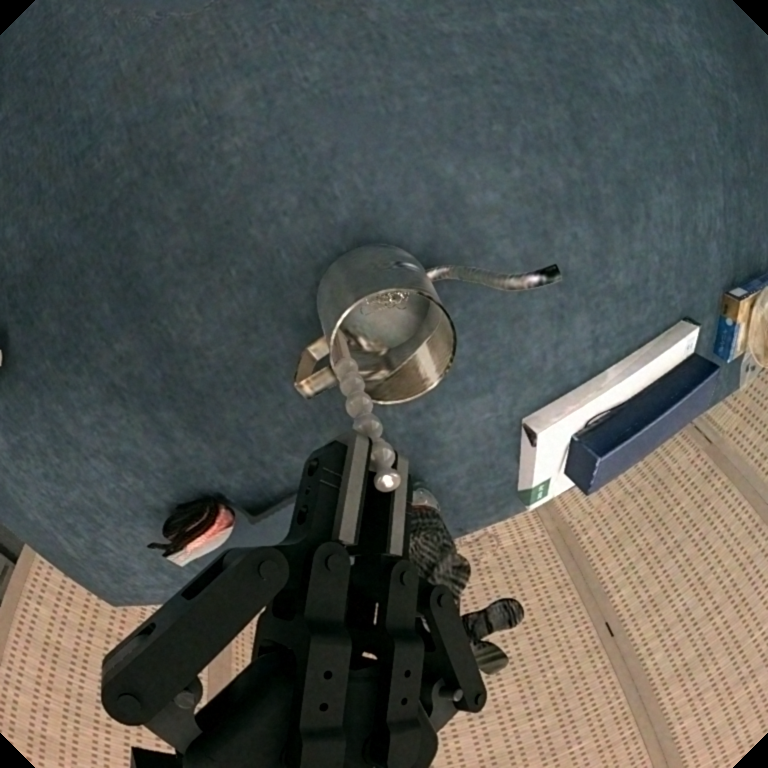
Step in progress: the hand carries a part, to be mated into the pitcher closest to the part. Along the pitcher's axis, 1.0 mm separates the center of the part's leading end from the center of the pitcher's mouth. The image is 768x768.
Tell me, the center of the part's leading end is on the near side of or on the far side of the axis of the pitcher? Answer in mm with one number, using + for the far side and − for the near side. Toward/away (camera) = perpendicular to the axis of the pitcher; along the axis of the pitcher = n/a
1.6
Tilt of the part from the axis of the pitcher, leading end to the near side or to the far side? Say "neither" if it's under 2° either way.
neither
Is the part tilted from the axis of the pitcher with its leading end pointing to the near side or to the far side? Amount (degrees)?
1° to the far side
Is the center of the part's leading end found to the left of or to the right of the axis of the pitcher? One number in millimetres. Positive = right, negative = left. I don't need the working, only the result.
-24.9
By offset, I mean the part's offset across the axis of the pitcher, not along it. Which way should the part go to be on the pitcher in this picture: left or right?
right
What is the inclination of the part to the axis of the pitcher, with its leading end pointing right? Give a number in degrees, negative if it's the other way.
-6
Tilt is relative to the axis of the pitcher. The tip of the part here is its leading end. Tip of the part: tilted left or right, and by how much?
Left by 6°
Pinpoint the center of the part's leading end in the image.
[346, 366]
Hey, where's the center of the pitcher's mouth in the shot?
[394, 350]
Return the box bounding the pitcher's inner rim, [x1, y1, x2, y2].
[332, 291, 453, 401]
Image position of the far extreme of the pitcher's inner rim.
[404, 399]
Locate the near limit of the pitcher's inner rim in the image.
[382, 292]
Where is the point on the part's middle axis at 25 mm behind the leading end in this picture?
[355, 393]
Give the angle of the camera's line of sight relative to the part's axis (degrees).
29
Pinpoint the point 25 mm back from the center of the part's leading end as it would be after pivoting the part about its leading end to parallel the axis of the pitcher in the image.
[349, 395]
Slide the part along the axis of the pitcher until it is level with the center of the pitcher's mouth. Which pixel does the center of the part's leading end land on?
[345, 365]
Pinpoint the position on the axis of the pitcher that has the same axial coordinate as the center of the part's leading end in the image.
[395, 351]
